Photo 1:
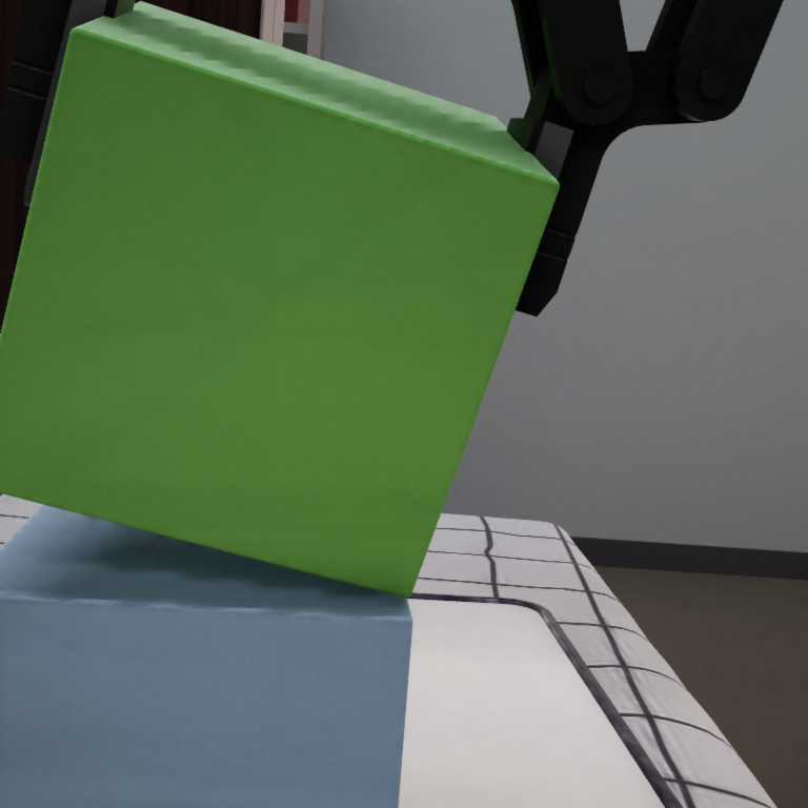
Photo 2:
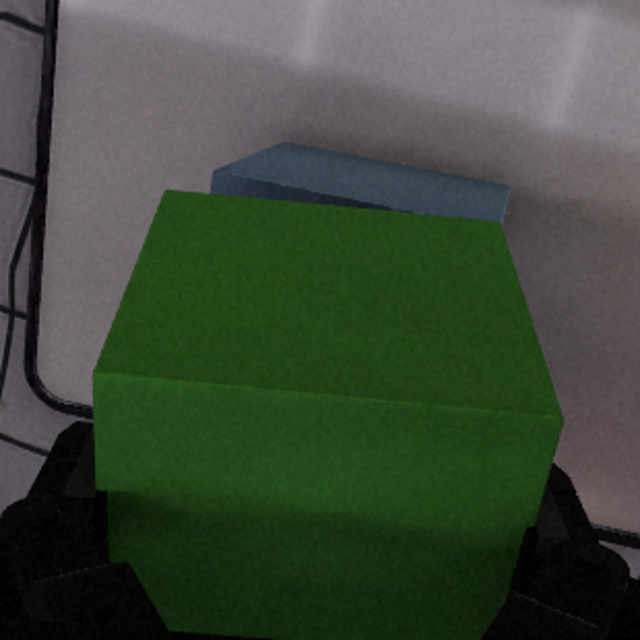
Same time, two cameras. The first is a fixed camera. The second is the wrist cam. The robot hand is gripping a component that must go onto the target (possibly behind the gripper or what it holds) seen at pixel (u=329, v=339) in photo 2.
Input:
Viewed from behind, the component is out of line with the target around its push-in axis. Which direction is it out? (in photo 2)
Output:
Counterclockwise

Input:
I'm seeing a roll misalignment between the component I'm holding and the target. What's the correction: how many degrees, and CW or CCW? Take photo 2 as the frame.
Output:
3° CW

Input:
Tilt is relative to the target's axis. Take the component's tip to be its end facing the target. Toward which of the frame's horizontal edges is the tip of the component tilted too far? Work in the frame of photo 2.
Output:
Toward the top edge

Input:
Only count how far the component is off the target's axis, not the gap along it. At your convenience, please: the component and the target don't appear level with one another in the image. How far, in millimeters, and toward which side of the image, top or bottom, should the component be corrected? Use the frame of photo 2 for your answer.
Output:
Toward the bottom, 3.5 mm

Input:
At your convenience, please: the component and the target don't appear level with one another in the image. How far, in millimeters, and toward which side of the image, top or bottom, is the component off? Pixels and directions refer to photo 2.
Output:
Toward the top, 3.5 mm

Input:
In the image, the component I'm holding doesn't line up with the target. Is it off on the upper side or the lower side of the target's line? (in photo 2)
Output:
upper

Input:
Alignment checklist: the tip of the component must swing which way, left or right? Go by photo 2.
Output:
right
